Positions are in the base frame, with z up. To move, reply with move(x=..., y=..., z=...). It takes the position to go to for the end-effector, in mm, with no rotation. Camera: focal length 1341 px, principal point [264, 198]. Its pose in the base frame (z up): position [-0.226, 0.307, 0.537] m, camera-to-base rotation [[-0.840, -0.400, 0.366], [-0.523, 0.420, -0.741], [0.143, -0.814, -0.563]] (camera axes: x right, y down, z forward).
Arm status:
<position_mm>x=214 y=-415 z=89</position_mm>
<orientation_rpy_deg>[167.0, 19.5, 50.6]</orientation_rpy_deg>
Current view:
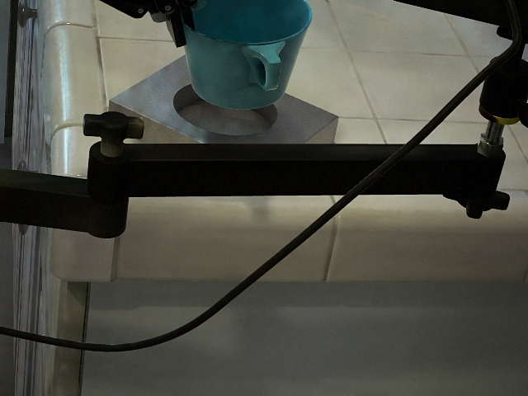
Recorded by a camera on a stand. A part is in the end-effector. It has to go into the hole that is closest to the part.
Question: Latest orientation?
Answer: [167.0, 19.5, 50.6]
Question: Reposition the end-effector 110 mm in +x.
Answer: move(x=324, y=-415, z=89)
